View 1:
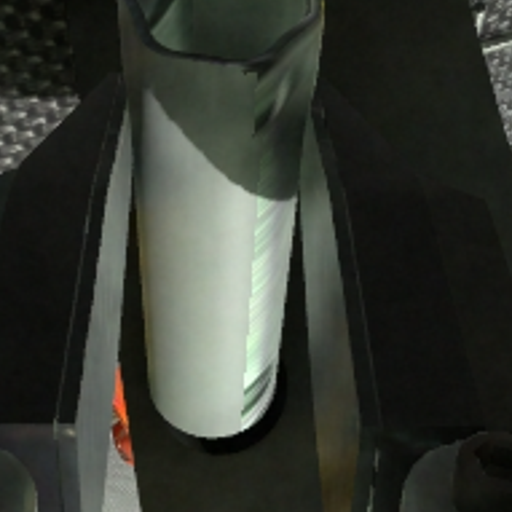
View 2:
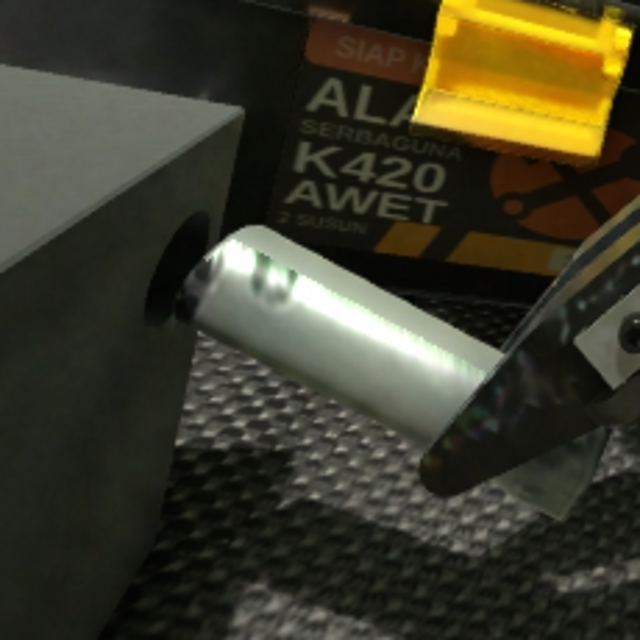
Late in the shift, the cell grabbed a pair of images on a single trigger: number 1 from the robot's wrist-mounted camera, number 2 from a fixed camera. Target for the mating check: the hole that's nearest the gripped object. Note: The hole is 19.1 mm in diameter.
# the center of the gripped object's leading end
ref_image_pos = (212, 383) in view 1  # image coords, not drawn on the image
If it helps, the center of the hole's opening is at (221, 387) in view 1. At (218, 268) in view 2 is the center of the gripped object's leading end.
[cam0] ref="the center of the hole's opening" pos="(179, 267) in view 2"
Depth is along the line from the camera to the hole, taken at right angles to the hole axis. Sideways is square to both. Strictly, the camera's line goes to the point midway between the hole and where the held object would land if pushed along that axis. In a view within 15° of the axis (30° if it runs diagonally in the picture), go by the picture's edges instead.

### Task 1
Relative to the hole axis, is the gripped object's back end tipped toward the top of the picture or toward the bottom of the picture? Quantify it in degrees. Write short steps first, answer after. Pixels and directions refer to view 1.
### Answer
Leading end at (212, 383)
50 mm back along its center line: (216, 156)
If it were straight, that would be at (91, 289)
The difference has a component of 135.8 px toward the top of the picture
At about 9.48 px/mm, that's 135.8 / 9.48 = 14.3 mm
Its back end leans asin(14.3 / 50) = 17° that way, so its leading end points toward the bottom of the picture
=> Up, 17°
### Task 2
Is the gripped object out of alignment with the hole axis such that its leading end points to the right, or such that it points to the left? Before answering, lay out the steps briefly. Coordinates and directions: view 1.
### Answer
Leading end at (212, 383)
50 mm back along its center line: (216, 156)
If it were straight, that would be at (91, 289)
The difference has a component of 112.9 px to the right
At about 9.64 px/mm, that's 112.9 / 9.64 = 11.7 mm
Its back end leans asin(11.7 / 50) = 14° that way, so its leading end points to the left
=> Left
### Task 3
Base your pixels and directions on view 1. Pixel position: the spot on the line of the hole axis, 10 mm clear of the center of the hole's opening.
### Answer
(204, 373)
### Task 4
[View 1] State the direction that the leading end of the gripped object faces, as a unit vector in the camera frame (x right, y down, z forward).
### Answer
[-0.02, 0.56, 0.83]
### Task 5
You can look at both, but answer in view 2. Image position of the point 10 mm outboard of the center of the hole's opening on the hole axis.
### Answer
(249, 274)
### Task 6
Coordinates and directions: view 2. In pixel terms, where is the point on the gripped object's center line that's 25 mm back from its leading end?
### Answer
(350, 338)
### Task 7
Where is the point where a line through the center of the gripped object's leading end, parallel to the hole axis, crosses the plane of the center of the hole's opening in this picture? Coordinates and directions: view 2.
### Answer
(180, 265)
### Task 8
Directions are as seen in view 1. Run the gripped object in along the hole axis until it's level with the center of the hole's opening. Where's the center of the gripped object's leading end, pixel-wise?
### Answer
(220, 390)
